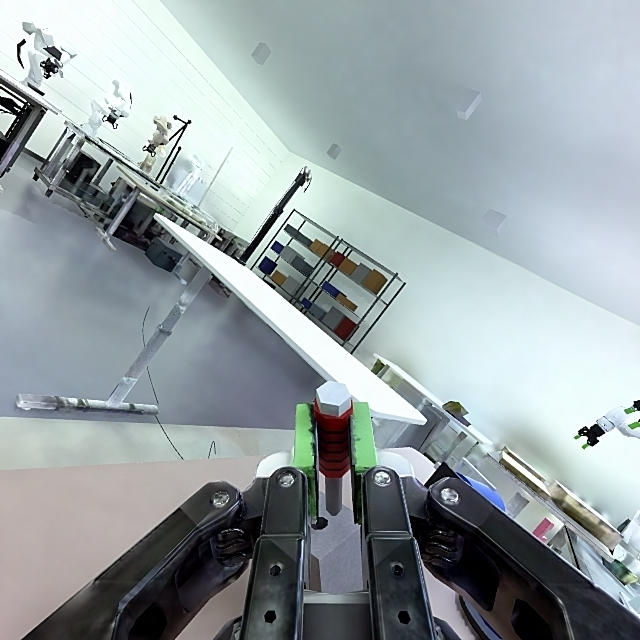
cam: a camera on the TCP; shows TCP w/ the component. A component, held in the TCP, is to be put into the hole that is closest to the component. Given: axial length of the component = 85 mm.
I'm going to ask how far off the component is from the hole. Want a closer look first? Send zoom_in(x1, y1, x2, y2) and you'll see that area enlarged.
zoom_in(290, 430, 400, 540)
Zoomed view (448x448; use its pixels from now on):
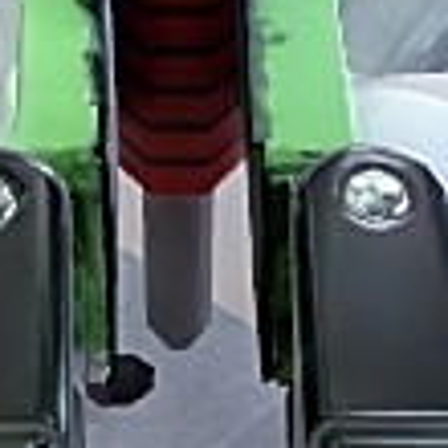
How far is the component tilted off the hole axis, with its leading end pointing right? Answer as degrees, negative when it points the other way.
-2
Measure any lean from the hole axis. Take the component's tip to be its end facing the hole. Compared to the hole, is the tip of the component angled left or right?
Left.
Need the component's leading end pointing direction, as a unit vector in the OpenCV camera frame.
[0.02, 0.82, 0.57]
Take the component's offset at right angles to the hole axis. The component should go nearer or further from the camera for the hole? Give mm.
Further, 2.3 mm.
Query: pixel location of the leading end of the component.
(178, 331)
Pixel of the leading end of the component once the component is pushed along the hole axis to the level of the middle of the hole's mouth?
(182, 386)
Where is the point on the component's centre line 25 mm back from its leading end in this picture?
(178, 216)
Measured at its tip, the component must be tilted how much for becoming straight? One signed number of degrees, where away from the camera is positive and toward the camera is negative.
-25°
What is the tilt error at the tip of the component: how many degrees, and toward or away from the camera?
25° away from the camera
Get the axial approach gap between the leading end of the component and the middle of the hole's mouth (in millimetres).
7.7
